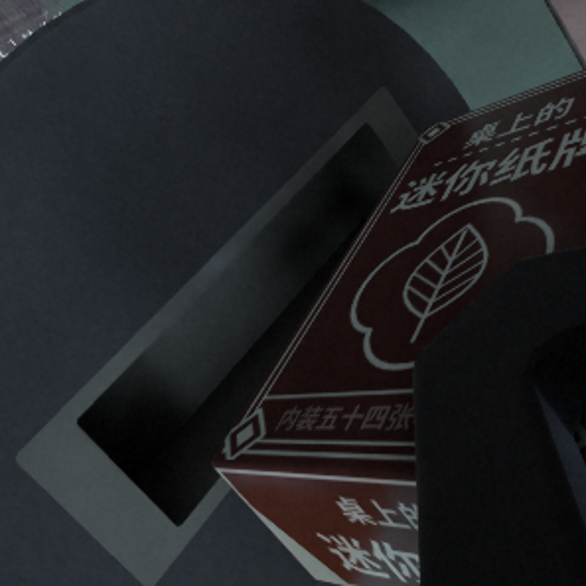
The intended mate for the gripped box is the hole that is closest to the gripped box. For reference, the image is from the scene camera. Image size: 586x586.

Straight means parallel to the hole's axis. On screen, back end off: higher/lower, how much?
Higher, 13°

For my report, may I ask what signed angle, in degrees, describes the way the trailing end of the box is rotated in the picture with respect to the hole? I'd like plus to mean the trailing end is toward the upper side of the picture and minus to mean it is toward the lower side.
+13°

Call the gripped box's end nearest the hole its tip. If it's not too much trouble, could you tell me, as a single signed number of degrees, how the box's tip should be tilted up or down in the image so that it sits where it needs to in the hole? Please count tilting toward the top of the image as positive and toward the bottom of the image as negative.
+13°

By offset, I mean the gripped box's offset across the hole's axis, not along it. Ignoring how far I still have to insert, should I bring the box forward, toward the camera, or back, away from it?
I should bring it forward.

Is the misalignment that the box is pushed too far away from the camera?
Yes

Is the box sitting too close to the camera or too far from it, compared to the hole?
Too far

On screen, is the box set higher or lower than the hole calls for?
higher

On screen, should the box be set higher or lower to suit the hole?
lower

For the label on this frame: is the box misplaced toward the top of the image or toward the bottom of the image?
Top

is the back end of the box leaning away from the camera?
yes

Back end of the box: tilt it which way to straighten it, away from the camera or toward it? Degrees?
Toward the camera, 9°
